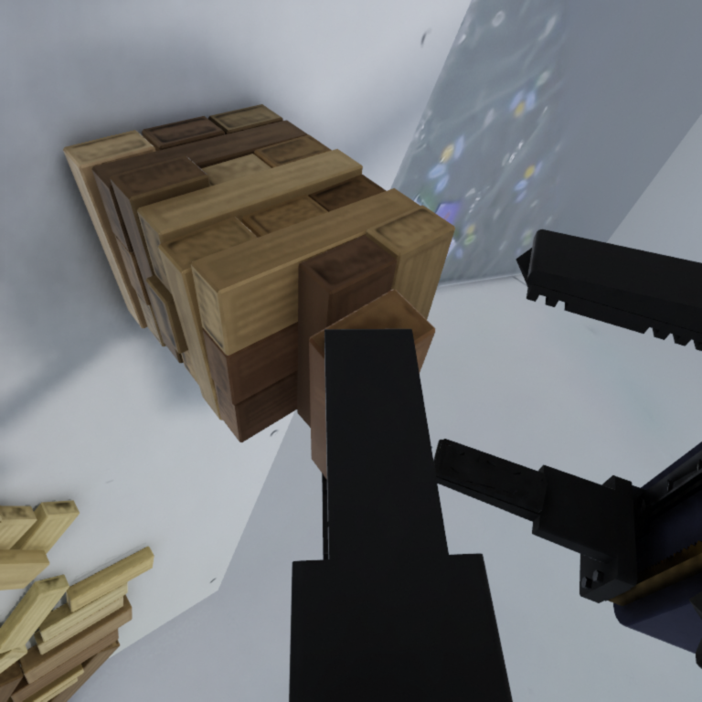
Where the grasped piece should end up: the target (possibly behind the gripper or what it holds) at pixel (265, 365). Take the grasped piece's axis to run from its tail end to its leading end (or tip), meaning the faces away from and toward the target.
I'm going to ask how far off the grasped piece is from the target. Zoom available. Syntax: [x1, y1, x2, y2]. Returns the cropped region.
[170, 200, 480, 510]
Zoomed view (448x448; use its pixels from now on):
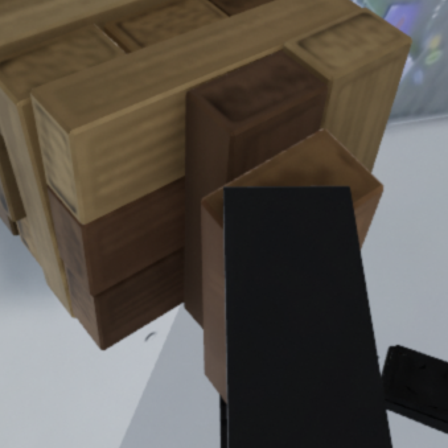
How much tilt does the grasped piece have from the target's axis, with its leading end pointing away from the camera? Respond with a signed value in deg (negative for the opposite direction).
-4
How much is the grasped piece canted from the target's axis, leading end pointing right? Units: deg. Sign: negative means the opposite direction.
+4
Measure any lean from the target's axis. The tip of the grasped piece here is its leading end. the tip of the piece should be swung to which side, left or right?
left
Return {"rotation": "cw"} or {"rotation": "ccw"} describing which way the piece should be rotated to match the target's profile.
{"rotation": "cw"}
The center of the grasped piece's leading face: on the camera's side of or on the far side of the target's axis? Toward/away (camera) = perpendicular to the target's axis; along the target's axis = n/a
camera's side
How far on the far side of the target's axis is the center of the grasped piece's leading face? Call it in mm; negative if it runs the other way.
-3
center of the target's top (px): (138, 239)
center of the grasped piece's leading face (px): (251, 273)
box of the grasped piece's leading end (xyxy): [198, 124, 325, 372]
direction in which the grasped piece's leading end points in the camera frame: [-0.61, -0.69, 0.39]
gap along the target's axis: 23 mm
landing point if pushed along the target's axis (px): (176, 195)
